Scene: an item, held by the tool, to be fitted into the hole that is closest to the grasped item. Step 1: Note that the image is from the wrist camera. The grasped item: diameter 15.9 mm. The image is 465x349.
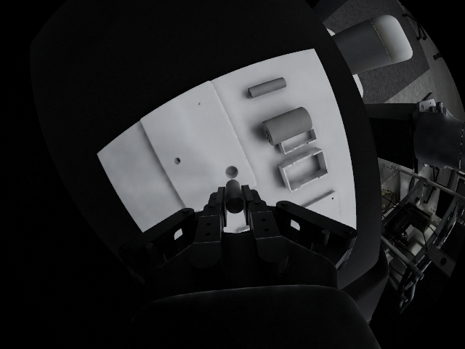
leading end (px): [232, 186]
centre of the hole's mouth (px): [231, 172]
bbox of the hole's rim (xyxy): [225, 166, 237, 178]
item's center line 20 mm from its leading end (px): [233, 192]
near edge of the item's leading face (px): [232, 179]
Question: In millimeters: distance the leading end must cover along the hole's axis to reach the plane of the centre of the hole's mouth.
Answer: Hard to tell at this size: roughly 13 to 36 mm. A closer look would settle it.
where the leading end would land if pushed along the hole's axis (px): [231, 177]
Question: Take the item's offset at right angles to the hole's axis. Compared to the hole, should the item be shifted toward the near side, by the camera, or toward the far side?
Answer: Toward the near side, 7 mm.
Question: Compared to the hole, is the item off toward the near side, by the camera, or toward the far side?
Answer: Toward the far side, 7 mm.
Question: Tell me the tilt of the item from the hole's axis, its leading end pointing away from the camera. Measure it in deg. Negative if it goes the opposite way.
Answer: 1
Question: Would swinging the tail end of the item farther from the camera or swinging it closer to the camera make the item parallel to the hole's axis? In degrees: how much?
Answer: 1° farther
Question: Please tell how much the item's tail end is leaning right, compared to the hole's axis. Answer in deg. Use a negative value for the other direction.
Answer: 0
